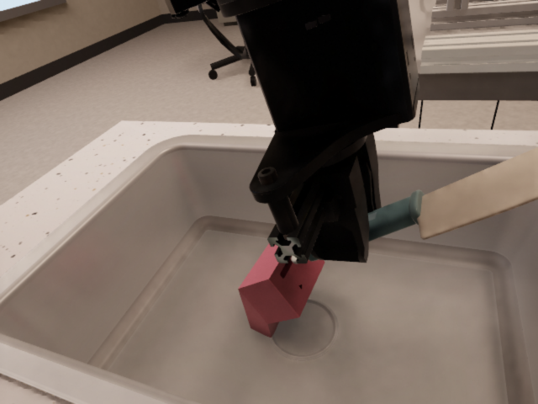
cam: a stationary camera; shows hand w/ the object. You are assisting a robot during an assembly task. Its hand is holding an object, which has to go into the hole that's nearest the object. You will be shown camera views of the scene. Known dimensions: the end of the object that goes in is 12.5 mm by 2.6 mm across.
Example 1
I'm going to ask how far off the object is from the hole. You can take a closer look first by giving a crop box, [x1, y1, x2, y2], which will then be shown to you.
[250, 210, 350, 310]
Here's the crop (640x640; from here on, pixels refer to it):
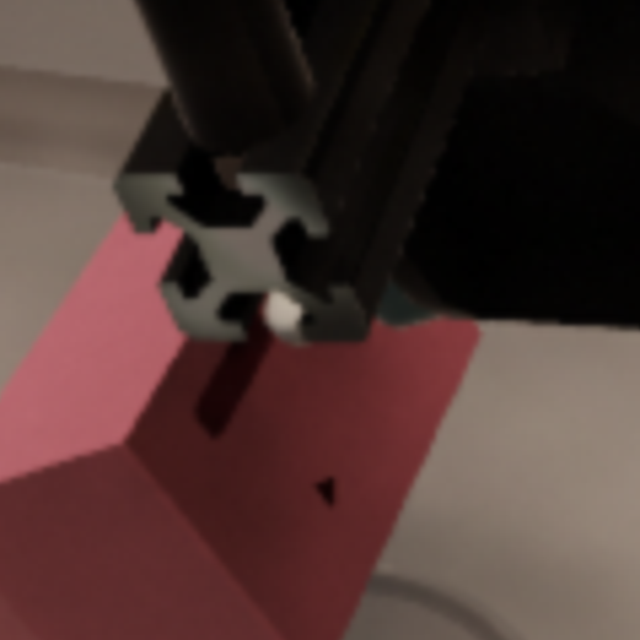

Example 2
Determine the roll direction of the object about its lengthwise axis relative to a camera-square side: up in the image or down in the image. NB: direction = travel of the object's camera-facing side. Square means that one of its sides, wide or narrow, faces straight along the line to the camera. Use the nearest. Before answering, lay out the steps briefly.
Across its leading end, its midline runs from (266, 289) to (286, 312)
Square to the camera, that would run from (270, 285) to (282, 316)
So it's rolled about 32° down in the image
=> Down

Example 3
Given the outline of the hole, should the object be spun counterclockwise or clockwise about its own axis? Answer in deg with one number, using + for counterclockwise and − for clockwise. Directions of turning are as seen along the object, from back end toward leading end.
-5

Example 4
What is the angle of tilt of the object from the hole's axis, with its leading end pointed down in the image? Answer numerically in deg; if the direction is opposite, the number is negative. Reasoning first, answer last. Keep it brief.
Leading end at (276, 301)
10 mm back along its center line: (367, 265)
If it were straight, that would be at (370, 267)
The difference has a component of 3.0 px up in the image
At about 13.13 px/mm, that's 3.0 / 13.13 = 0.2 mm
Its back end leans asin(0.2 / 10) = 1° that way, so its leading end points down in the image
=> 1

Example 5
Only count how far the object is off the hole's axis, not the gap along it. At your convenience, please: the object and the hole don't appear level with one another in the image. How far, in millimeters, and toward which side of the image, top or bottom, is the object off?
Toward the top, 4.3 mm

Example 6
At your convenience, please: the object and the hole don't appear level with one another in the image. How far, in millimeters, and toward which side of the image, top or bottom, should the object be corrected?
Toward the bottom, 4.3 mm

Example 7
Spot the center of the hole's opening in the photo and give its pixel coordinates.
(235, 373)

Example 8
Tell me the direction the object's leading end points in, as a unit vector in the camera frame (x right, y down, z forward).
[-0.67, 0.37, 0.65]

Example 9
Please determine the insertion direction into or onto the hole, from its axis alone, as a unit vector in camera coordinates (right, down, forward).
[-0.69, 0.35, 0.63]

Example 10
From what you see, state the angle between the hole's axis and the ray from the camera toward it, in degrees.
49

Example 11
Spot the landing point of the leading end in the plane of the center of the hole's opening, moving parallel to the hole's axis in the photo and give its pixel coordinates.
(219, 321)
